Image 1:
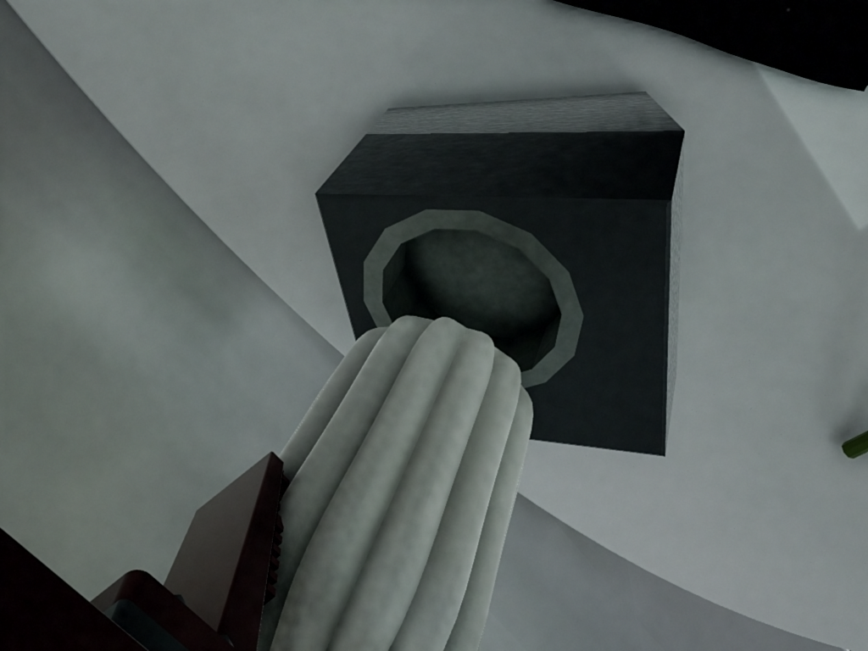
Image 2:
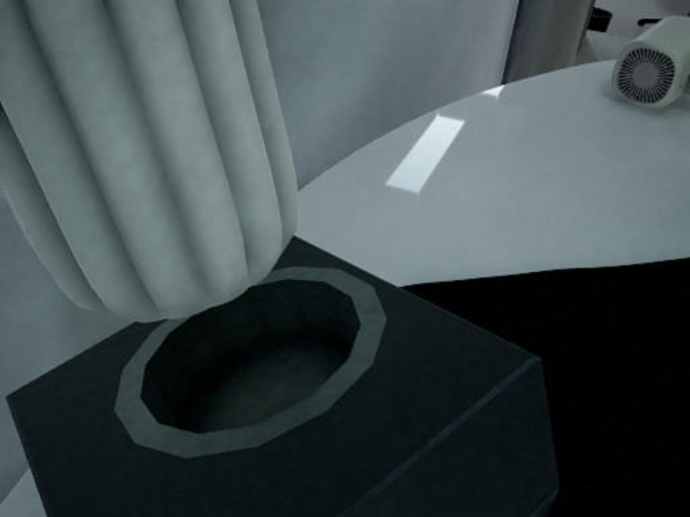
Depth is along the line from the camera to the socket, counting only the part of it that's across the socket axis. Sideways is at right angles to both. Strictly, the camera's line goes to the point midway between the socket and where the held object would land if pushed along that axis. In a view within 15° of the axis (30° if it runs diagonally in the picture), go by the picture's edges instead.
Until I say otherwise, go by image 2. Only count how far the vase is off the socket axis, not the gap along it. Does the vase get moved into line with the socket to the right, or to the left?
right

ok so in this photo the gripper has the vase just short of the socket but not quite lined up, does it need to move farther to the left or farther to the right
farther to the right

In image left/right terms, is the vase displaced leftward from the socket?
Yes

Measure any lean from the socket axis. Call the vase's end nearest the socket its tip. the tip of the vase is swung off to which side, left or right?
left

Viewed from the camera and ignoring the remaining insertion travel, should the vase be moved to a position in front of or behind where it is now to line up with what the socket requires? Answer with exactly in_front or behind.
behind
